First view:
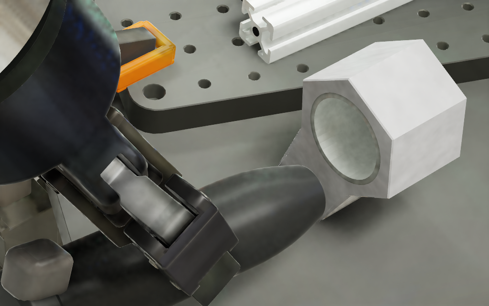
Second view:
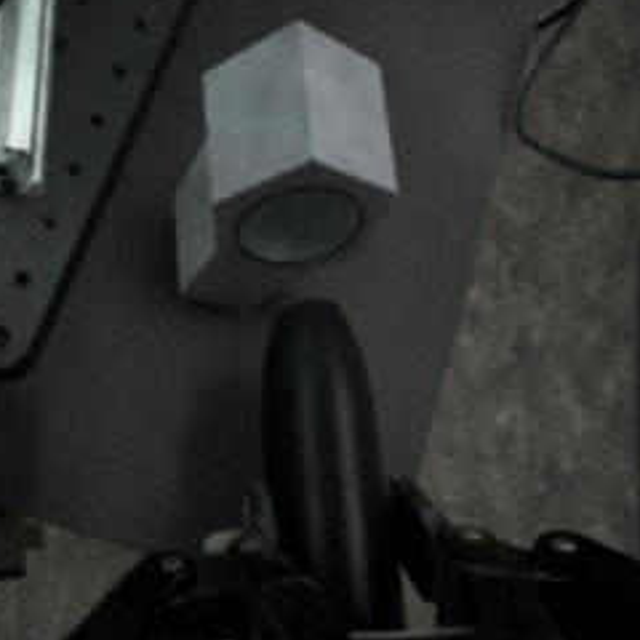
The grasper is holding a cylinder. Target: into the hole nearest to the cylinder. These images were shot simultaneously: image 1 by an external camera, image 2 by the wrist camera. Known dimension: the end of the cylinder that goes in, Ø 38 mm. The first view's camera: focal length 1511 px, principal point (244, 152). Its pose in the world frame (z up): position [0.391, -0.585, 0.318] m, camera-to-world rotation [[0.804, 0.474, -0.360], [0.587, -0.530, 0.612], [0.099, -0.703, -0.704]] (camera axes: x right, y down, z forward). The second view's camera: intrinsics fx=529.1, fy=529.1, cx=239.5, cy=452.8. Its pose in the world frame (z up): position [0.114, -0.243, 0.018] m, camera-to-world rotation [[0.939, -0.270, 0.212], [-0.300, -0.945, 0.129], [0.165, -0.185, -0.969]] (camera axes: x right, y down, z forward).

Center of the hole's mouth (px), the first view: (344, 139)
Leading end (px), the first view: (308, 191)
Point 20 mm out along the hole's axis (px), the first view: (310, 158)
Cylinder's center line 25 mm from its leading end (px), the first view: (264, 211)
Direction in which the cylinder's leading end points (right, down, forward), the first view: [0.76, -0.32, 0.56]
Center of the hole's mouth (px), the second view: (298, 230)
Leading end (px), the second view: (307, 315)
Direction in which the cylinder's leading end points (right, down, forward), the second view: [-0.06, -0.96, 0.27]
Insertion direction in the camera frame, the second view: [-0.08, -0.98, 0.17]
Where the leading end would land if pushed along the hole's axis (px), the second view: (301, 254)
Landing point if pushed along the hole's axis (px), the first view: (347, 169)
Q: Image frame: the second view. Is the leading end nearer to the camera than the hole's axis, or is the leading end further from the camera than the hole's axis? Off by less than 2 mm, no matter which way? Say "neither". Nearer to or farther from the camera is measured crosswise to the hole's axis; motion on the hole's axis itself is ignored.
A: Further
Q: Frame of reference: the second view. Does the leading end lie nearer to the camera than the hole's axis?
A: No
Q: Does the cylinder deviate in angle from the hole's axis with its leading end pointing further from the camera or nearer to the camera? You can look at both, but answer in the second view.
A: Further
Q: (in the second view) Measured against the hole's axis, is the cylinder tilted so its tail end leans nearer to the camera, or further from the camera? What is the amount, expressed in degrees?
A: 6° nearer
